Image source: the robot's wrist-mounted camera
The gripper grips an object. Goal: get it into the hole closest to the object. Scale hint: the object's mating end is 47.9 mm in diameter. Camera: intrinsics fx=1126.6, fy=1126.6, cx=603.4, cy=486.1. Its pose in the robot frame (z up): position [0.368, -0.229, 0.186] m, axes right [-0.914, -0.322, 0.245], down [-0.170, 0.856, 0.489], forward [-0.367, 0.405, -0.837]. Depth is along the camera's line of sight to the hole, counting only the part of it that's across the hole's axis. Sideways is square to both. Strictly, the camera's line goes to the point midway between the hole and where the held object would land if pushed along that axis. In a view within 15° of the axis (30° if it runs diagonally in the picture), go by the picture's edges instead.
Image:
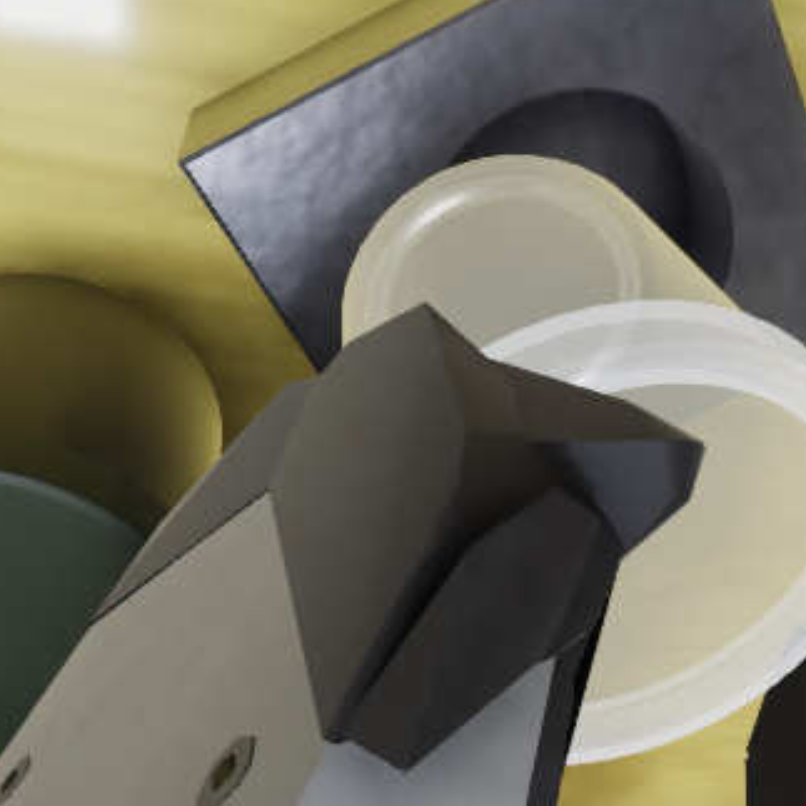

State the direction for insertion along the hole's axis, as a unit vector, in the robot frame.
[0.00, 0.00, -1.00]

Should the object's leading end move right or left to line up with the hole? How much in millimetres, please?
Right, 13.0 mm

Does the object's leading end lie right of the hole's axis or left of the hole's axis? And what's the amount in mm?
Left, 13.0 mm

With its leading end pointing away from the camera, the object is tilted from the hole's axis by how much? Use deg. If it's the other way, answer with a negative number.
-10

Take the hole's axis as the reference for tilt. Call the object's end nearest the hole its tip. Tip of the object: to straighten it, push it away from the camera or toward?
Away

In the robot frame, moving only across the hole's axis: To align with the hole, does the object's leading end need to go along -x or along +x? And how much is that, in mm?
-x, 13.5 mm

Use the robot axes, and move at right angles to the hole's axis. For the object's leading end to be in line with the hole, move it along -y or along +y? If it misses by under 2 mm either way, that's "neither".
-y

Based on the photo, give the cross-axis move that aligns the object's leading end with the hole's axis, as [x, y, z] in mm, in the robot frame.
[-13.5, -5.3, 0.0]

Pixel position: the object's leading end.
[503, 301]

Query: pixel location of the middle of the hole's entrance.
[581, 255]

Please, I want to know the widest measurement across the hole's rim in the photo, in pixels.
324 px

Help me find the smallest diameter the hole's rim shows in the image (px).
301 px

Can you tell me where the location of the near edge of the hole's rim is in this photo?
[499, 113]

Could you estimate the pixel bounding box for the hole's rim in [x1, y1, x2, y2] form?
[420, 89, 733, 401]

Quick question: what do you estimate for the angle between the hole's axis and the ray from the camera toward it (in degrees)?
23°

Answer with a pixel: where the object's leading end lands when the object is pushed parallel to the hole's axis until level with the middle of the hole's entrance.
[486, 266]

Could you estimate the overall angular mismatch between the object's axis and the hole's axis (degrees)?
10°
